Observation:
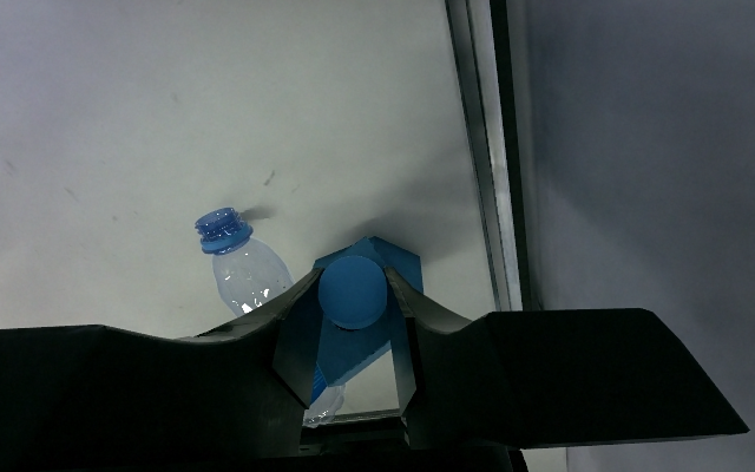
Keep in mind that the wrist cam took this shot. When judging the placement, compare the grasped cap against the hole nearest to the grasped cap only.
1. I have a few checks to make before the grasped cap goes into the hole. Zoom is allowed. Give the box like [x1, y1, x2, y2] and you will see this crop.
[300, 240, 450, 390]
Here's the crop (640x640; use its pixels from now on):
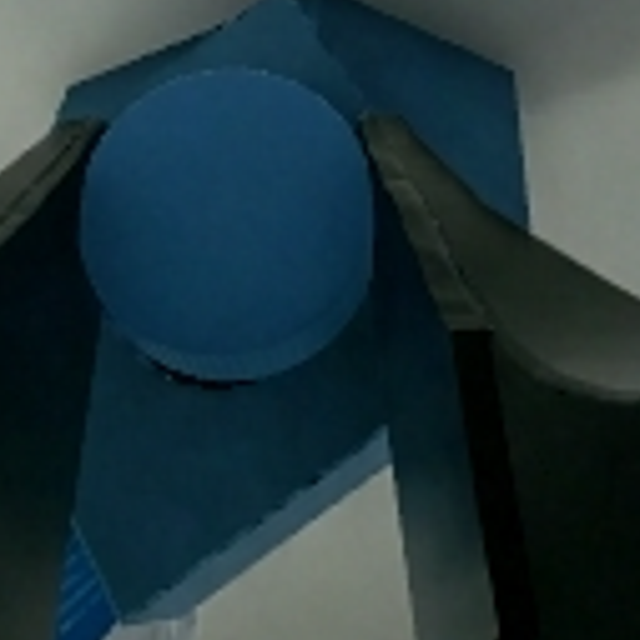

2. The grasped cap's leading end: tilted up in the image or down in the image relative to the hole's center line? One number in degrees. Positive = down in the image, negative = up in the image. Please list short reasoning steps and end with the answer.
Leading end at (235, 235)
10 mm back along its center line: (226, 207)
If it were straight, that would be at (209, 213)
The difference has a component of 5.5 px up in the image
At about 9.14 px/mm, that's 5.5 / 9.14 = 0.6 mm
Its back end leans asin(0.6 / 10) = 3° that way, so its leading end points down in the image
So: 3

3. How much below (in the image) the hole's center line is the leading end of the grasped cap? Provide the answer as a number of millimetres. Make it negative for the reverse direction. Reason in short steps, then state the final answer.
Leading end at (235, 235), hole at (224, 246)
Gap along the axis ≈ 22.1 mm
Pushed straight in, it lands at (283, 275)
Its miss has a component of 31.7 px down in the image
Scale that way ≈ 7.54 px/mm
Offset = 31.7 / 7.54 = 4.2 mm
So: 4.2

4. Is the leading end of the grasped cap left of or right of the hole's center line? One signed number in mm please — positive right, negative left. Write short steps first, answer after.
Leading end at (235, 235), hole at (224, 246)
Gap along the axis ≈ 22.1 mm
Pushed straight in, it lands at (283, 275)
Its miss has a component of 60.4 px right
Scale that way ≈ 7.31 px/mm
Offset = 60.4 / 7.31 = 8.3 mm
So: 8.3

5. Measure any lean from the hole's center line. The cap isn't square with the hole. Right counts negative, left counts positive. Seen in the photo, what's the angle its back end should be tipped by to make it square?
11°

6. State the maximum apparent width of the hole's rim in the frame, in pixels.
278 px

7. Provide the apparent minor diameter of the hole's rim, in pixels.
252 px

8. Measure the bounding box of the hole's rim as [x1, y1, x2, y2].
[96, 118, 357, 387]

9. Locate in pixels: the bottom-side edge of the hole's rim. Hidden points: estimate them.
(218, 388)

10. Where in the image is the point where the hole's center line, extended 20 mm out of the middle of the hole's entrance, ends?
(175, 208)

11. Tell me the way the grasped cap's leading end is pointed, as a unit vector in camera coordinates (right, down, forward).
[0.03, 0.49, 0.87]
